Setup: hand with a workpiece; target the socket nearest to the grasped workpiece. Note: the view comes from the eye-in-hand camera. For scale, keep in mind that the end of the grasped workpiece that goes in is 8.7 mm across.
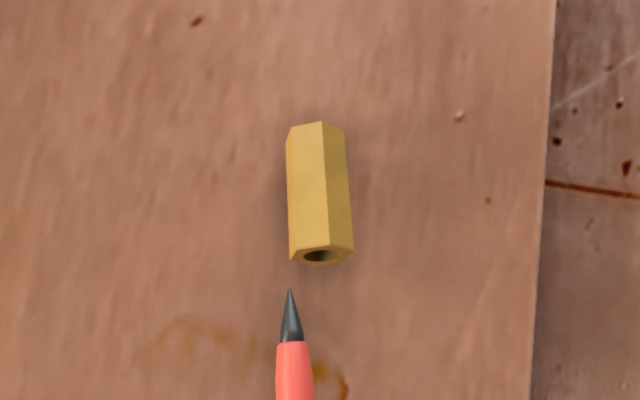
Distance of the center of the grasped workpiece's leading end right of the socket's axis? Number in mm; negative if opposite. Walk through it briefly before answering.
Leading end at (289, 288), socket at (321, 255)
Gap along the axis ≈ 9.4 mm
Pushed straight in, it lands at (287, 252)
Its miss has a component of 33.4 px left
Scale that way ≈ 3.82 px/mm
Offset = 33.4 / 3.82 = 8.7 mm
Final answer: -8.7

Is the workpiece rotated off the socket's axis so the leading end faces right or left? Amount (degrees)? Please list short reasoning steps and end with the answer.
Leading end at (289, 288)
20 mm back along its center line: (293, 371)
If it were straight, that would be at (292, 371)
The difference has a component of 1.7 px right
At about 4.22 px/mm, that's 1.7 / 4.22 = 0.4 mm
Its rear end leans asin(0.4 / 20) = 1° that way, so its leading end points left
Final answer: left, 1°

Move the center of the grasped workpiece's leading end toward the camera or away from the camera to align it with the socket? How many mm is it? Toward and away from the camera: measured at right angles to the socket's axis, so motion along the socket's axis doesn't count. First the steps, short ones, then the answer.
Leading end at (289, 288), socket at (321, 255)
Gap along the axis ≈ 9.4 mm
Pushed straight in, it lands at (287, 252)
Its miss has a component of 4.7 px toward the camera
Scale that way ≈ 1.19 px/mm
Offset = 4.7 / 1.19 = 3.9 mm
Final answer: away, 3.9 mm

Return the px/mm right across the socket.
3.8

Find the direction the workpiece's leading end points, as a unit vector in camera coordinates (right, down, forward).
[-0.08, -0.92, 0.39]

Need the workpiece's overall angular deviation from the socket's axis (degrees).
1°
